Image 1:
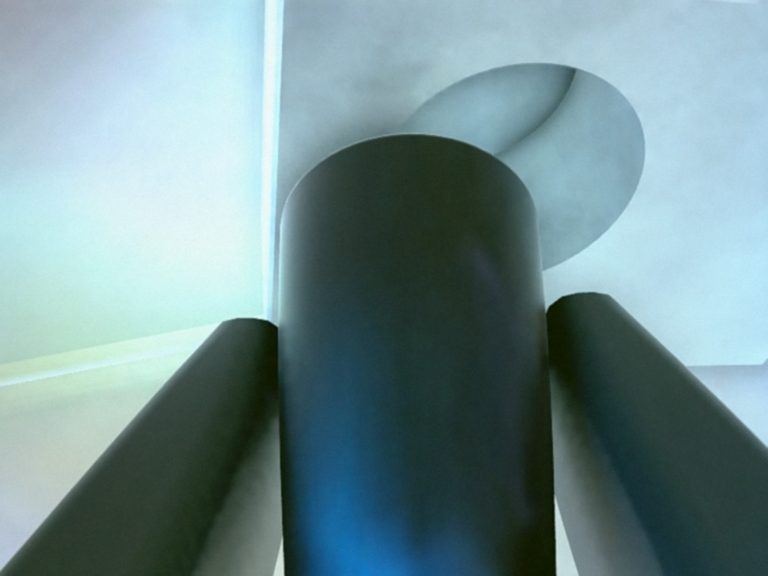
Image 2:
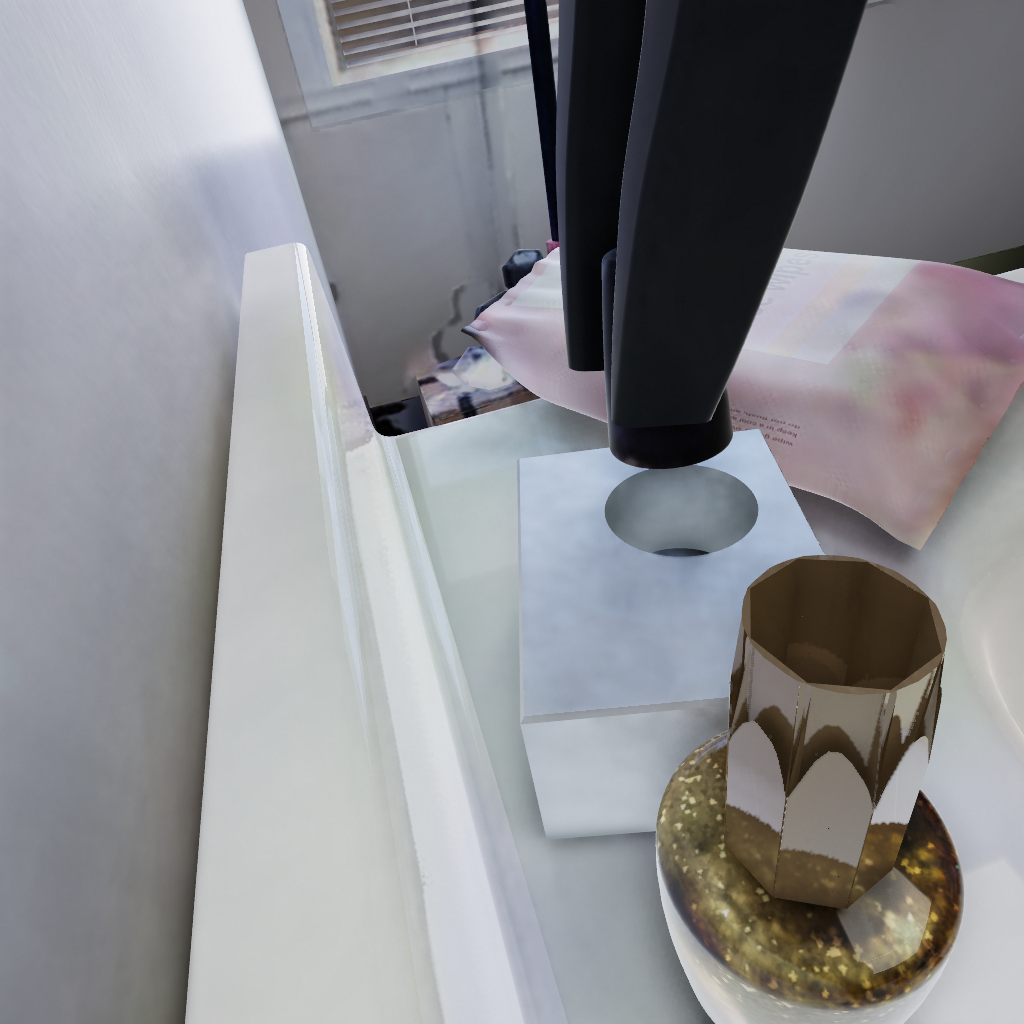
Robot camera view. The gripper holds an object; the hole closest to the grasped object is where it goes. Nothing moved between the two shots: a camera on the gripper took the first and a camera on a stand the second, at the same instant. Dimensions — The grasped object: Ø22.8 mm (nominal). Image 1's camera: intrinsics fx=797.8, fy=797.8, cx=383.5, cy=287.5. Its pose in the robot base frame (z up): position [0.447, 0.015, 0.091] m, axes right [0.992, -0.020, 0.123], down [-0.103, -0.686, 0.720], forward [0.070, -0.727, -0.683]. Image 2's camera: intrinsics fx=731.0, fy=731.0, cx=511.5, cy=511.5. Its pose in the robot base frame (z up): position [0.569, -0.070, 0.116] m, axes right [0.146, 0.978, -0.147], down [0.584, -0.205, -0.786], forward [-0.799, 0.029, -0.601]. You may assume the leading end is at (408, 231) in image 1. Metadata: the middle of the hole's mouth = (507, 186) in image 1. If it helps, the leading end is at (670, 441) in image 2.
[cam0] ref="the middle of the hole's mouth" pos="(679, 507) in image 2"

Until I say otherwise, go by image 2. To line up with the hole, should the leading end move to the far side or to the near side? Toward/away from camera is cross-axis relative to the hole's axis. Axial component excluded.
near side
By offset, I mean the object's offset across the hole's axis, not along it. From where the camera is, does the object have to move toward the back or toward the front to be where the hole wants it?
front
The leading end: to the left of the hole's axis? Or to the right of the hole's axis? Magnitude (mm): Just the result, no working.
left, 1.5 mm
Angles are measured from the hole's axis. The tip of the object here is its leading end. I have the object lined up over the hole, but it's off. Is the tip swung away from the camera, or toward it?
Toward the camera.
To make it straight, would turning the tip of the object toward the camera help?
No
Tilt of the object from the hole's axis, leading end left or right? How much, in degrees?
right, 4°
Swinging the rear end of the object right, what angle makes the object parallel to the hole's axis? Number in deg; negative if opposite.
4
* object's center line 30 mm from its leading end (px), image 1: (419, 556)
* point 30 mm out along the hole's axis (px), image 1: (601, 445)
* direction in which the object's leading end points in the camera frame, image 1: [0.00, -0.75, 0.66]
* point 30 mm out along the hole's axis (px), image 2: (678, 357)
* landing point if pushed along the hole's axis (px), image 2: (670, 472)
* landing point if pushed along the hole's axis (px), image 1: (397, 181)
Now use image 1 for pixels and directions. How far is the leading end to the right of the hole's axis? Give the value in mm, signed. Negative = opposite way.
-10.1
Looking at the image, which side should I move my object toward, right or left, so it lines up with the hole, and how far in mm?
Right, 10.1 mm
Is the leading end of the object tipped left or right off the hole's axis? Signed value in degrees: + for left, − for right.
-7
